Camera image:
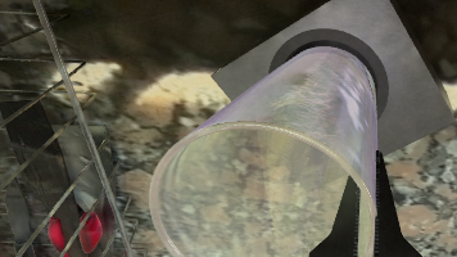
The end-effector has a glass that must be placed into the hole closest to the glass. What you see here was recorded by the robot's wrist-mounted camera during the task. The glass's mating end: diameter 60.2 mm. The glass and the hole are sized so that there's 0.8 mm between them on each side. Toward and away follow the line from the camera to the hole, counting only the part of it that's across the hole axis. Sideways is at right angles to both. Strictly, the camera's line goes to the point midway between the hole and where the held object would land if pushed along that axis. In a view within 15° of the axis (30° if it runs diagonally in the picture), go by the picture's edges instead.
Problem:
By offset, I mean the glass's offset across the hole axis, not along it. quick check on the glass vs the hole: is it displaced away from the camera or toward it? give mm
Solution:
toward the camera, 4.7 mm

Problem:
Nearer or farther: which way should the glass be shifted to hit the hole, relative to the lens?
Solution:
Farther

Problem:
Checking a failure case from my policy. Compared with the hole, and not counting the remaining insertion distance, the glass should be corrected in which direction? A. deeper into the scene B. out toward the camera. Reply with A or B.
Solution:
A
